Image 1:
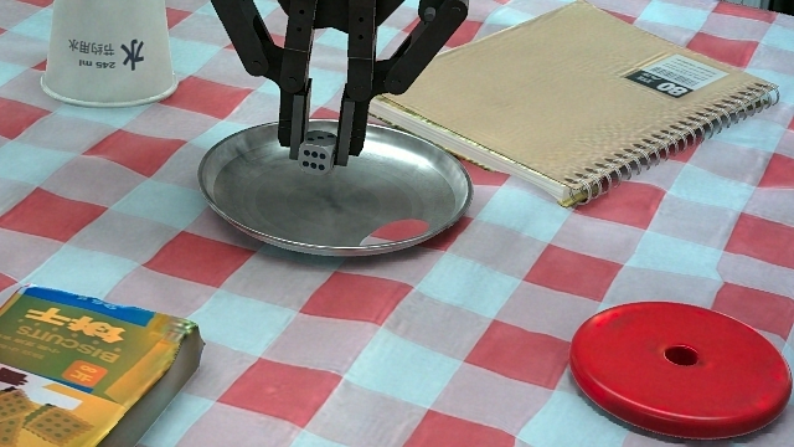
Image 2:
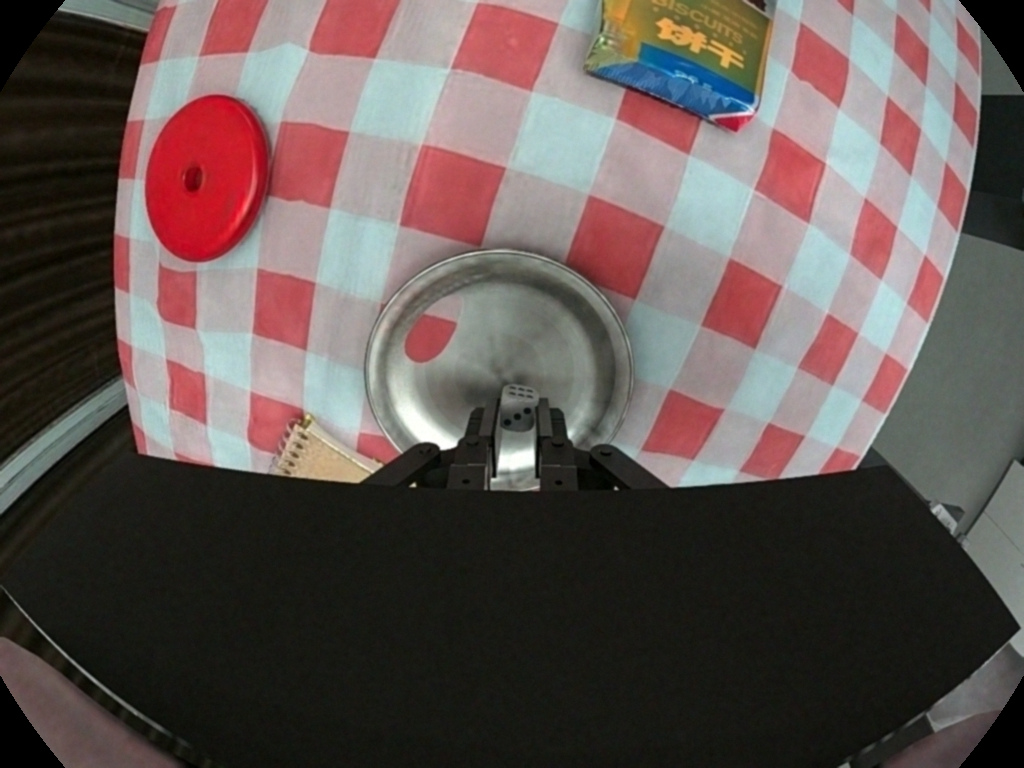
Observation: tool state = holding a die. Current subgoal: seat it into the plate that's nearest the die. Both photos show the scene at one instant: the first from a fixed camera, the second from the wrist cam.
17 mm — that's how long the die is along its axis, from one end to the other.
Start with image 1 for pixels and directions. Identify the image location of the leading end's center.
[317, 167]
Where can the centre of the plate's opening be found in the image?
[335, 180]
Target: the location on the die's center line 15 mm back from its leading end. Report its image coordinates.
[320, 141]
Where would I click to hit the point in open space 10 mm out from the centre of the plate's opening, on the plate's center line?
[337, 163]
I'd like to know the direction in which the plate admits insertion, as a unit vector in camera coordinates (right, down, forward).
[-0.08, 0.87, 0.48]
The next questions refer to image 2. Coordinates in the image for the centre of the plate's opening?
[497, 386]
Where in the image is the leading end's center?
[518, 400]
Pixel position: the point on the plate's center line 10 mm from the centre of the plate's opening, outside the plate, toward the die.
[497, 395]
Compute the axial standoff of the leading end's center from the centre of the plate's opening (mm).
2.9 mm
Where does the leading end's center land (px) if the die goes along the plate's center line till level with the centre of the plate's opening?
[518, 397]
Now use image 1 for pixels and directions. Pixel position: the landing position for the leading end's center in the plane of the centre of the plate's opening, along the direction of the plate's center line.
[317, 173]
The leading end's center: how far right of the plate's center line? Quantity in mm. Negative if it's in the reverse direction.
-9.5
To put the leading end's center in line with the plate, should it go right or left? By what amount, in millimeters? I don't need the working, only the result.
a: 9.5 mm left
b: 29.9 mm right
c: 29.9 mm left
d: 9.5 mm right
d
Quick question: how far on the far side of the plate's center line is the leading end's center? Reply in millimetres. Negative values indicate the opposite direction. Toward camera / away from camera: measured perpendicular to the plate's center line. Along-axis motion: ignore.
7.2
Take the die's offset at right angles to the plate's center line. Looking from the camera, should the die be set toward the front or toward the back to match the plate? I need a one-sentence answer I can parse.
It should be set toward the front.
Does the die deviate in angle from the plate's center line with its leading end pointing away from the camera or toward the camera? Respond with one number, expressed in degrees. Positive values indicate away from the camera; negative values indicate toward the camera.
1
